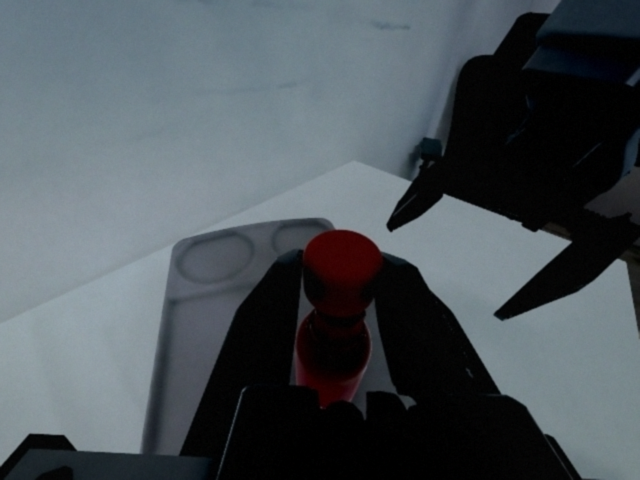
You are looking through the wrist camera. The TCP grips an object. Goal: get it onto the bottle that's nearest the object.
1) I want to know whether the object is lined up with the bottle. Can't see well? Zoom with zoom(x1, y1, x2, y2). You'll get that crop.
zoom(270, 230, 390, 350)
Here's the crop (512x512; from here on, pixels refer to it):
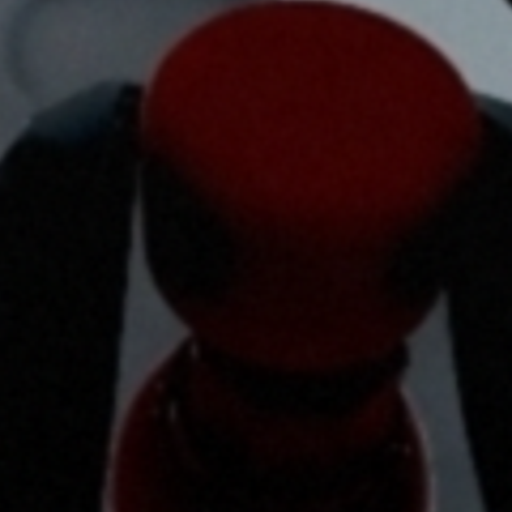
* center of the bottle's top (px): [301, 316]
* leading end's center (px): [294, 237]
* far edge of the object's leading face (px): [314, 130]
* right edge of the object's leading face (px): [446, 266]
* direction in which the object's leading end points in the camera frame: [-0.04, 0.75, 0.66]
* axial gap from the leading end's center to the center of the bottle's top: 16.0 mm
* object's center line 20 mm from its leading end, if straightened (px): [318, 94]
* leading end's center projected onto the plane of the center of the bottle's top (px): [278, 328]

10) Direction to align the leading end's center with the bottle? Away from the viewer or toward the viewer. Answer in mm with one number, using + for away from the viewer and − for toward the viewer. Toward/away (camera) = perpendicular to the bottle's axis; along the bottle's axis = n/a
2.1
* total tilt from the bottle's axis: 1°
